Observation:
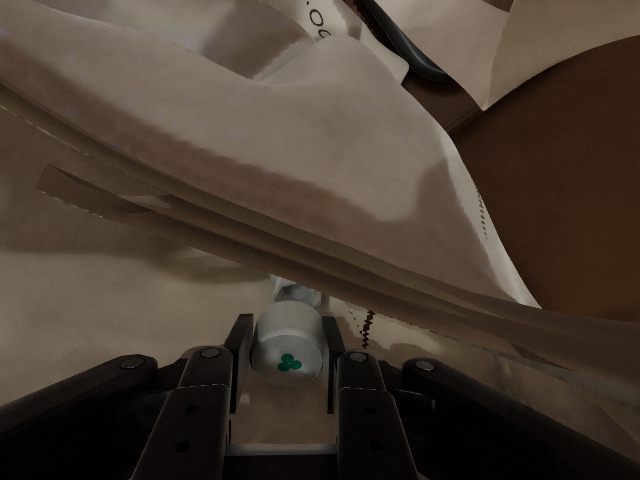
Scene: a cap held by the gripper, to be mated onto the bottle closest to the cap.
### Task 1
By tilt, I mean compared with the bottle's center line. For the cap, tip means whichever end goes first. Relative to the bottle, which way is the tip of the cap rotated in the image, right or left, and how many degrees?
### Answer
Left, 4 degrees
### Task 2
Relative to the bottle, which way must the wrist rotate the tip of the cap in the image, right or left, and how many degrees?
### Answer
Right, 4 degrees
